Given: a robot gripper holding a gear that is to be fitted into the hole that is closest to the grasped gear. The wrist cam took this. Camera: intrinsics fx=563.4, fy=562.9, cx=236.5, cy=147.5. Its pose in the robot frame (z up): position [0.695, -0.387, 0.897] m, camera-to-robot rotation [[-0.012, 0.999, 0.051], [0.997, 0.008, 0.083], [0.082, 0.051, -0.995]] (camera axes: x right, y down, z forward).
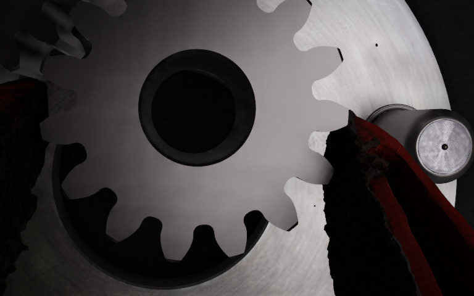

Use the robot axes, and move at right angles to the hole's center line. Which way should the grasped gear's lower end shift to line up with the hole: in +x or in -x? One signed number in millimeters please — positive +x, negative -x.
15

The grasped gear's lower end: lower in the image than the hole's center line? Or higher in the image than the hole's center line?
higher

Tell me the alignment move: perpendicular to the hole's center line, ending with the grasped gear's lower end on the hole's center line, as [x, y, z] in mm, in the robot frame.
[14.7, -6.0, 0.0]

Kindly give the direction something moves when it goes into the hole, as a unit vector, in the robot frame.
[0.00, 0.00, -1.00]
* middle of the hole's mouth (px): (165, 177)
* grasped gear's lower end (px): (193, 111)
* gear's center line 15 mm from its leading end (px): (195, 109)
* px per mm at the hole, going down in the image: 4.4
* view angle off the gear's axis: 2 deg
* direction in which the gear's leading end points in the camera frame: [-0.10, -0.05, 0.99]

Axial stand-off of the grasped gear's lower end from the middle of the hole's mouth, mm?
Unclear from nearly end-on: roughly 21 to 35 mm. A look from the side would help.
